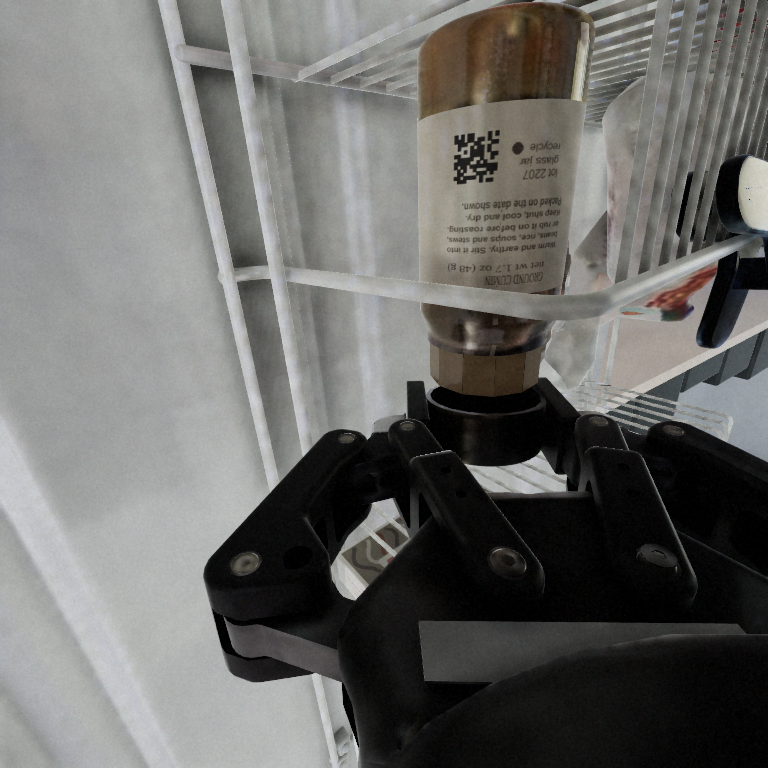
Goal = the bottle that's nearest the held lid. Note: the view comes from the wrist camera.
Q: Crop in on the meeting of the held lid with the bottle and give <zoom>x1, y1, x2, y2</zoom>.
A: <zoom>390, 240, 610, 460</zoom>
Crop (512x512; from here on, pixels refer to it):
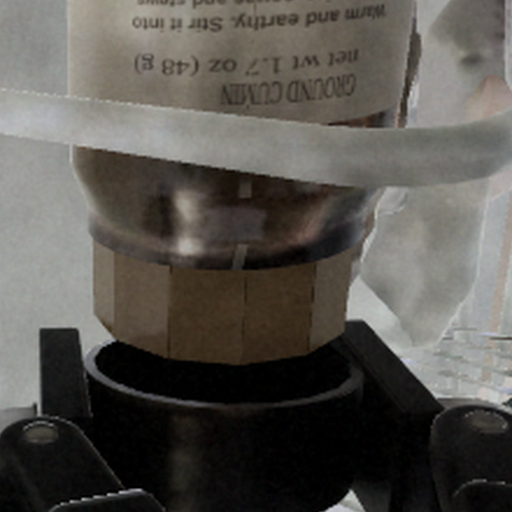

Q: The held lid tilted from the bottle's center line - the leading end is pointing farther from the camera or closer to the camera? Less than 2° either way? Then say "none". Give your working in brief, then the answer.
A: Leading end at [218, 361]
10 mm back along its center line: [216, 419]
If it were straight, that would be at [216, 415]
The difference has a component of 4.4 px closer to the camera
At about 2.95 px/mm, that's 4.4 / 2.95 = 1.5 mm
Its rear end leans asin(1.5 / 10) = 9° that way, so its leading end points farther from the camera
So: Farther

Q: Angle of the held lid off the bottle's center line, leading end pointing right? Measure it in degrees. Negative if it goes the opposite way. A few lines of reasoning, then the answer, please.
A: Leading end at [218, 361]
10 mm back along its center line: [216, 419]
If it were straight, that would be at [216, 415]
The difference has a component of 0.4 px right
At about 6.22 px/mm, that's 0.4 / 6.22 = 0.1 mm
Its rear end leans asin(0.1 / 10) = 1° that way, so its leading end points left
So: -1

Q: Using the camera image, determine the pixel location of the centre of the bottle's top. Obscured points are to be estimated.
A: [217, 310]

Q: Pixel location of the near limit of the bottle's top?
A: [214, 364]

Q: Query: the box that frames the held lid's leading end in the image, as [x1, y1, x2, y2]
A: [82, 325, 363, 409]

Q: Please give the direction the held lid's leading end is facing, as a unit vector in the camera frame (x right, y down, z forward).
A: [-0.03, -0.96, -0.27]

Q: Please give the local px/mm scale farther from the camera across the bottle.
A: 2.5

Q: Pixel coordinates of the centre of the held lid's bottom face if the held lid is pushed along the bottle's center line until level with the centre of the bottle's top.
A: [220, 311]

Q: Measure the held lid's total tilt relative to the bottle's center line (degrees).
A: 9°
